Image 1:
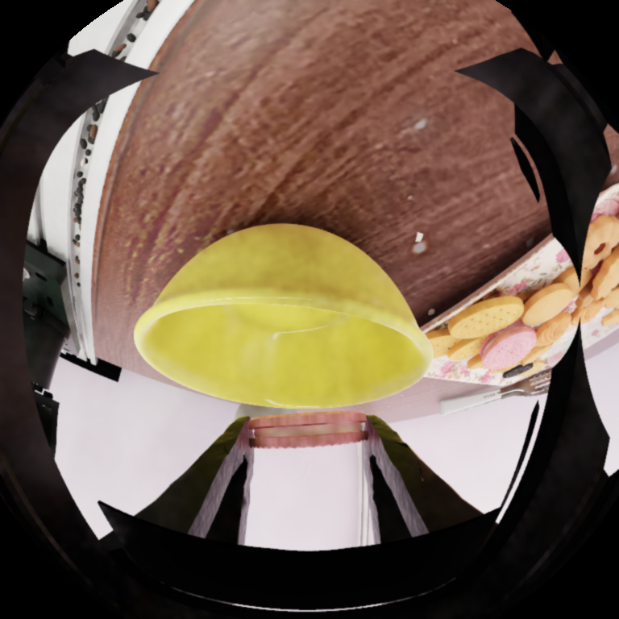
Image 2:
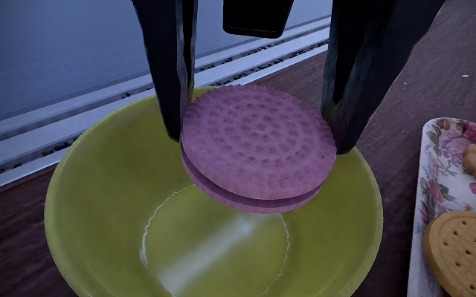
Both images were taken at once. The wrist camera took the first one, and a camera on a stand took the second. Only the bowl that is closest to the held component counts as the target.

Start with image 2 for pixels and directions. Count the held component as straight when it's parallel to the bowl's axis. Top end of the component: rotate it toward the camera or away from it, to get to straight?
Away
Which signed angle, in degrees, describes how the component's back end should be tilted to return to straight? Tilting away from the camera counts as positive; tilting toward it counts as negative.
+3°
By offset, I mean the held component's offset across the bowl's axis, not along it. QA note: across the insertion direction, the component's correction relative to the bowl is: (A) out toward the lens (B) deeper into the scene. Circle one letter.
B
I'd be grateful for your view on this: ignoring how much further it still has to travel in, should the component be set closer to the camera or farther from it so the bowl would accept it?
farther
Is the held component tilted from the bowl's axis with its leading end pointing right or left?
Left
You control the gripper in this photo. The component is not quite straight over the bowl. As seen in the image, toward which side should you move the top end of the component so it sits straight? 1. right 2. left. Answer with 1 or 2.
2
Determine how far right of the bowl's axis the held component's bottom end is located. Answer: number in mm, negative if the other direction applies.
10.9
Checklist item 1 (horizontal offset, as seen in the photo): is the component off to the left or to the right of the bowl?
Right
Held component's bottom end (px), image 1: [307, 418]
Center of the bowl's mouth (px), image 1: [280, 383]
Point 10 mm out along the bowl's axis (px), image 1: [279, 407]
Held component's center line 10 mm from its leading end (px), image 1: [308, 442]
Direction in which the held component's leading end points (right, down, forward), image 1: [-0.07, -0.86, 0.50]
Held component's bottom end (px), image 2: [253, 153]
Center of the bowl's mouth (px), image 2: [221, 165]
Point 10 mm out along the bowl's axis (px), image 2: [222, 144]
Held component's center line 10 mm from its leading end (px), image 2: [260, 130]
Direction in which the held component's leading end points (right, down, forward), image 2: [-0.16, 0.70, 0.69]
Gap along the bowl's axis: 13.2 mm
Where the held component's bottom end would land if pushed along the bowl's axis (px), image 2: [249, 180]
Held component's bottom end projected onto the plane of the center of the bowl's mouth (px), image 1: [307, 388]
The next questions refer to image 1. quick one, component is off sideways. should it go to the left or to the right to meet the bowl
to the left
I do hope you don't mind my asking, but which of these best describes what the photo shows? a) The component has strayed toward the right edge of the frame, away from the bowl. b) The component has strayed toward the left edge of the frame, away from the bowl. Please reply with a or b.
a
